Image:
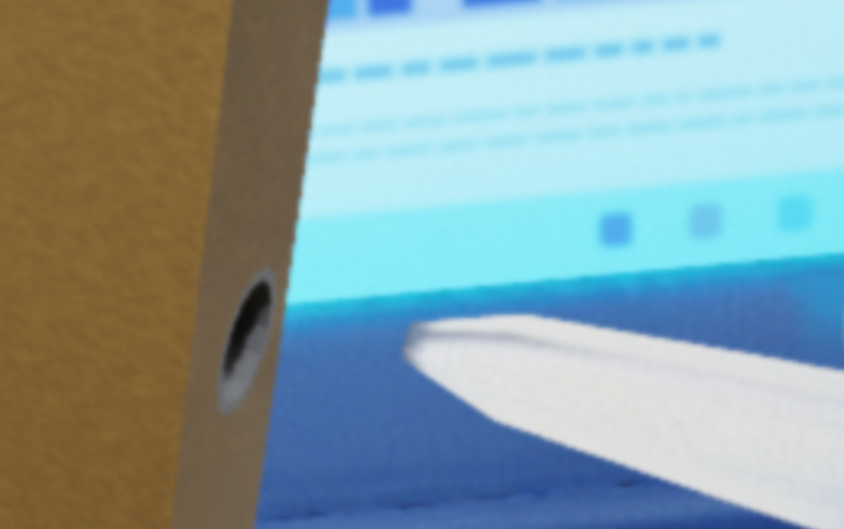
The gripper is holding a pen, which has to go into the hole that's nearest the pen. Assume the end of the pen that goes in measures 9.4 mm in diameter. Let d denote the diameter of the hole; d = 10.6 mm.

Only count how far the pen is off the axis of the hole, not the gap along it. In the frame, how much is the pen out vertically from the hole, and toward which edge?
4 mm, toward the top edge

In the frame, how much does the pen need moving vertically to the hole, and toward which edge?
4 mm, toward the bottom edge

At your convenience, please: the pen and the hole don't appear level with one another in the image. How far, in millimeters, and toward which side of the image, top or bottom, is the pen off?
Toward the top, 4 mm

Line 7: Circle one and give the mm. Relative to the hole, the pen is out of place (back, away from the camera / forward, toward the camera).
Forward, toward the camera, 4 mm
